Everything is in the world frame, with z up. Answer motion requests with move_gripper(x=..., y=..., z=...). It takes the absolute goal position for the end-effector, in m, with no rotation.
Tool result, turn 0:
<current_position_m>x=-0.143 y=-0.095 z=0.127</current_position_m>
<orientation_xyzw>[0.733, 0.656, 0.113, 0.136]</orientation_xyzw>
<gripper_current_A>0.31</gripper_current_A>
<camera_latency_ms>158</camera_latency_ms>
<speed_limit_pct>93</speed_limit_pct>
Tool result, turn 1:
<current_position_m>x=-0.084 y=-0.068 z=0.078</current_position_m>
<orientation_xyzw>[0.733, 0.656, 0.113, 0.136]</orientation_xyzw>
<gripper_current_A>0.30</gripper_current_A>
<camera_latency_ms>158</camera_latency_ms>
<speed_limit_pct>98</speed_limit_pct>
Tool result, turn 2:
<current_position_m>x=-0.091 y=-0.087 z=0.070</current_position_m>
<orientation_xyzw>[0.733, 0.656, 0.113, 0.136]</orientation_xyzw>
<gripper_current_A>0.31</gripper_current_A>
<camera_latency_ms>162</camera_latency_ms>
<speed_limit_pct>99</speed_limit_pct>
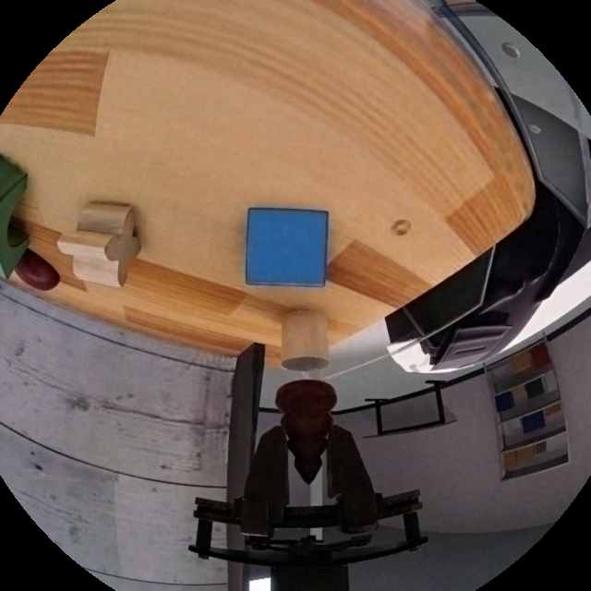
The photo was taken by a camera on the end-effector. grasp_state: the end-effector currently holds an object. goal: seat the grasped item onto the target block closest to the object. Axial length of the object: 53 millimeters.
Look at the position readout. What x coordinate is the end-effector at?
-0.091 m

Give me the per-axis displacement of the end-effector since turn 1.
x=-0.007 y=-0.019 z=-0.008

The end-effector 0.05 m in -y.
move_gripper(x=-0.091, y=-0.137, z=0.070)
